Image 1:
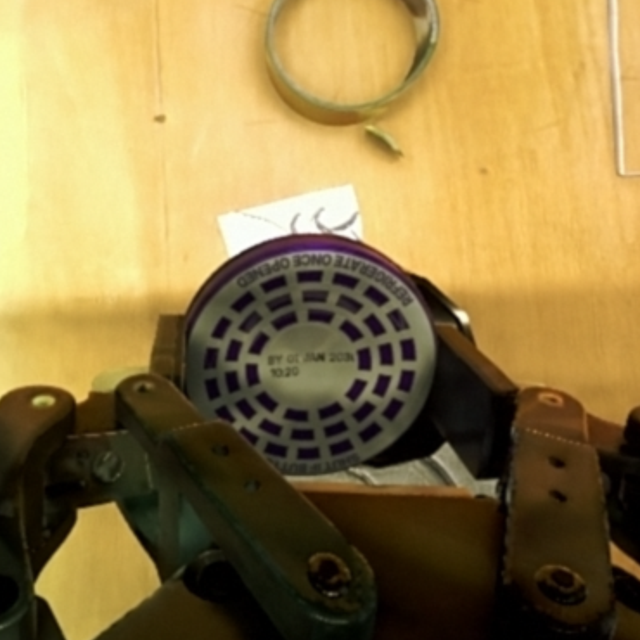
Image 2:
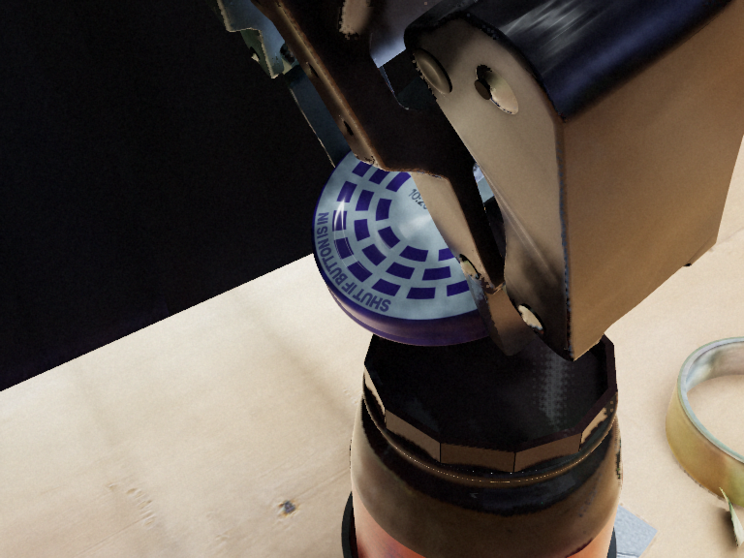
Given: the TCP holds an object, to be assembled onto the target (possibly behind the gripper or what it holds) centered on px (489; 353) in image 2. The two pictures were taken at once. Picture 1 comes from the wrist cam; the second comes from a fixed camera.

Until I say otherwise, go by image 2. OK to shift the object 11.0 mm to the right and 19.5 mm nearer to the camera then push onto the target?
Not yet. Swing the object's tail end 14° to the right and 22° further from the camera, pivoting on its leading end. Then make that move, and slide it straight on.
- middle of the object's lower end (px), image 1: (303, 353)
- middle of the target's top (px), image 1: (376, 365)
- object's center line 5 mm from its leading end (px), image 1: (306, 362)
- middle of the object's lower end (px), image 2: (448, 223)
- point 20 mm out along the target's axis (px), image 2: (493, 287)
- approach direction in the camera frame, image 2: [0.05, 0.80, 0.60]
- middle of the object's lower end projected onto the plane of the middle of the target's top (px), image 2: (447, 300)
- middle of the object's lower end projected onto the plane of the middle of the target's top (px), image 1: (300, 350)
